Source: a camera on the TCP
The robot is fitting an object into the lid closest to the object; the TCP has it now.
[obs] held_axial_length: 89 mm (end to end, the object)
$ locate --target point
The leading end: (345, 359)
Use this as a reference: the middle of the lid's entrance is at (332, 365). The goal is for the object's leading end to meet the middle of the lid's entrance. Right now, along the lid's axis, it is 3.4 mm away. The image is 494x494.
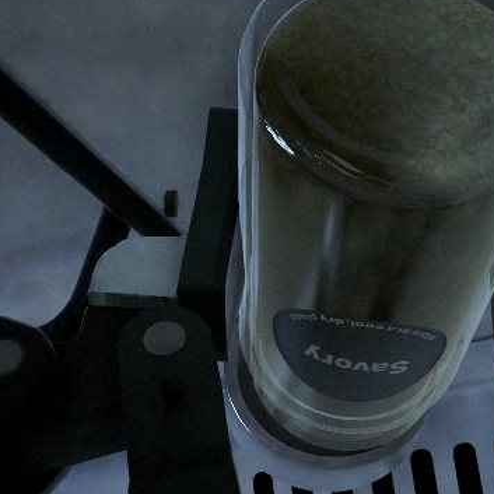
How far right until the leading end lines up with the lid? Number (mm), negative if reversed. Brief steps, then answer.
Leading end at (345, 359), lid at (332, 365)
Gap along the axis ≈ 3.4 mm
Pushed straight in, it lands at (343, 366)
Its miss has a component of 11.3 px right
Scale that way ≈ 4.79 px/mm
Offset = 11.3 / 4.79 = 2.4 mm
Final answer: -2.4
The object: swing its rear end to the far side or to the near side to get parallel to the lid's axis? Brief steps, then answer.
If it were straight, the object would be seen about 28° from end-on
It's seen about 26° from end-on
Its rear end leans 28 - 26 = 2° to the near side, so its leading end points to the far side
Final answer: Far side
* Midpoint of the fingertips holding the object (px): (374, 145)
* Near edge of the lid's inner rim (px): (311, 454)
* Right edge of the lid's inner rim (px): (425, 385)
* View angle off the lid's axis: 27°
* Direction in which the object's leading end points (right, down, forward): [-0.13, 0.55, 0.82]
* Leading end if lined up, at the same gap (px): (334, 357)
